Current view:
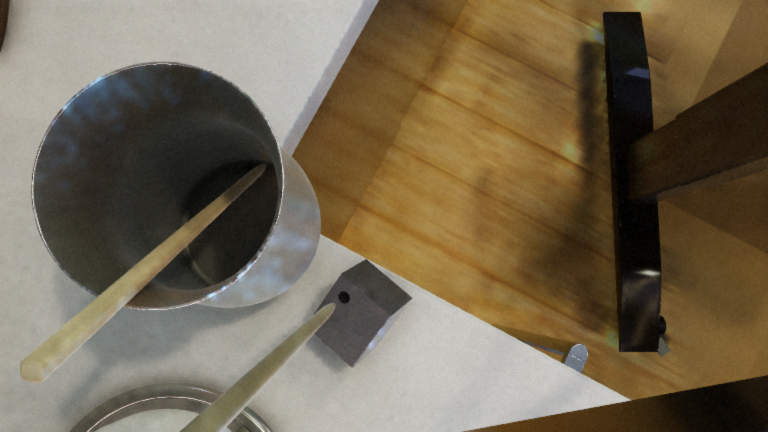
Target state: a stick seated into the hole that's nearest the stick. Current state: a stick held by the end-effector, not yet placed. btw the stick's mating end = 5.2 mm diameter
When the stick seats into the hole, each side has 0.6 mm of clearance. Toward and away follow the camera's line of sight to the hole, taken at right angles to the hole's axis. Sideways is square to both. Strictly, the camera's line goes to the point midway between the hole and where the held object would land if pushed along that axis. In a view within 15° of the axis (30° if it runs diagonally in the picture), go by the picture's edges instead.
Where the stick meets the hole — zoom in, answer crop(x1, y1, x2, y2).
crop(280, 260, 380, 360)
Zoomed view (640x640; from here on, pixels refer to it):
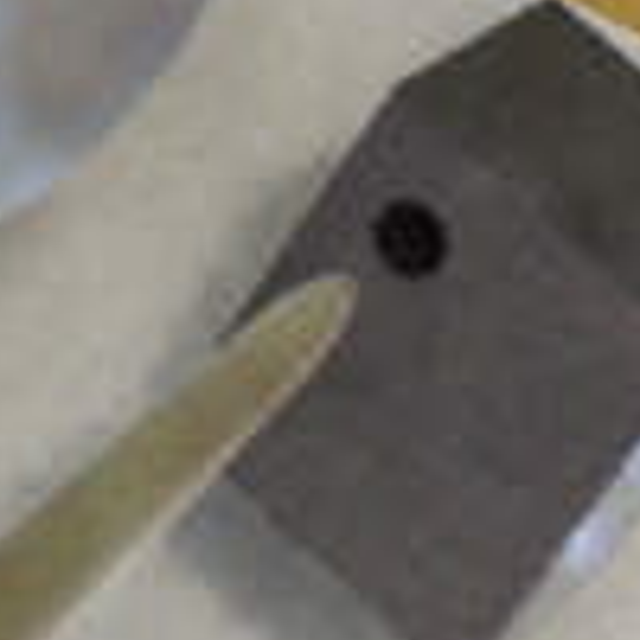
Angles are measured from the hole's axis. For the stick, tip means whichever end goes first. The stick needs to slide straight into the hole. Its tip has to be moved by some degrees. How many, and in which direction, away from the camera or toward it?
20 degrees, toward the camera.
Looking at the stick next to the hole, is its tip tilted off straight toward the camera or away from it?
Its tip is tilted off away from the camera.
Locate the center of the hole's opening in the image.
(410,239)
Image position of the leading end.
(339,289)
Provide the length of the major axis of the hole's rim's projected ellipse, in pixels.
83 px
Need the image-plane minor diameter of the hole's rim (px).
69 px
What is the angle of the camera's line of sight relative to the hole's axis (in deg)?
33°
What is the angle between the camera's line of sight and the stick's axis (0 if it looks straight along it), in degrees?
14°
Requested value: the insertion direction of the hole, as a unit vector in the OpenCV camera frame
[0.40, -0.19, 0.90]
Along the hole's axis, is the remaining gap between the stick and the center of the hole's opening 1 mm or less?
no
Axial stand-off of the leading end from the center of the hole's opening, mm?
12 mm
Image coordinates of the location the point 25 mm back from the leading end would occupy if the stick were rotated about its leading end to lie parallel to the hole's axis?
(170,401)
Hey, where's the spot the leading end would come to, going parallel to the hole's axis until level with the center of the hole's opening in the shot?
(415,240)
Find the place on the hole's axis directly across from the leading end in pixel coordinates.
(334,289)
